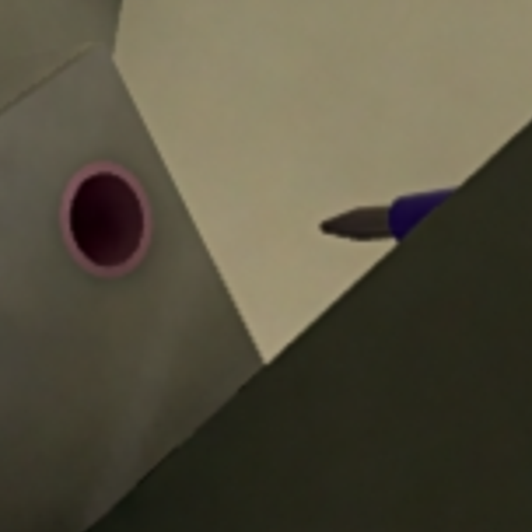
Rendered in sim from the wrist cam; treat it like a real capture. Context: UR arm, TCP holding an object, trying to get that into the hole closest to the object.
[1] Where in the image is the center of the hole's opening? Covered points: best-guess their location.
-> (107, 219)
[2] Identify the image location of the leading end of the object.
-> (324, 227)
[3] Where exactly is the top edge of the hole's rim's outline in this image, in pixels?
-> (101, 172)
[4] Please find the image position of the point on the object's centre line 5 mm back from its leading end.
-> (397, 221)
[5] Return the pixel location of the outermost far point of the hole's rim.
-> (143, 215)
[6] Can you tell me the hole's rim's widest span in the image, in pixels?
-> 96 px
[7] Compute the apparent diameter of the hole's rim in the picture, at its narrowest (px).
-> 74 px
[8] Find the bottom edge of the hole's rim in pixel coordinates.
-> (112, 267)
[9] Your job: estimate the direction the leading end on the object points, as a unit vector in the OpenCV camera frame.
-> [-0.79, 0.07, 0.62]
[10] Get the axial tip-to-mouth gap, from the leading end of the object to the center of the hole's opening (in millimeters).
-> 10 mm
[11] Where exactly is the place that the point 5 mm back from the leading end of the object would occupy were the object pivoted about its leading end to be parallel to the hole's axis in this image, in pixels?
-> (395, 219)
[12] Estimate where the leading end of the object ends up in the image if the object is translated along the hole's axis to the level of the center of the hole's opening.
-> (200, 240)
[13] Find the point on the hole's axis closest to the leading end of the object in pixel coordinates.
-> (231, 204)
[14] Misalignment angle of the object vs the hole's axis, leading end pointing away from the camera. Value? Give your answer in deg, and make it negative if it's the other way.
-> -1.8
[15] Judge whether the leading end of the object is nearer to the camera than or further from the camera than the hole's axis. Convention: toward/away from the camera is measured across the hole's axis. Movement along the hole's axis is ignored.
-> Further
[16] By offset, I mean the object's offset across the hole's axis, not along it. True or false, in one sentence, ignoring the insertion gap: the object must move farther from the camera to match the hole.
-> False, it must not move farther from the camera.
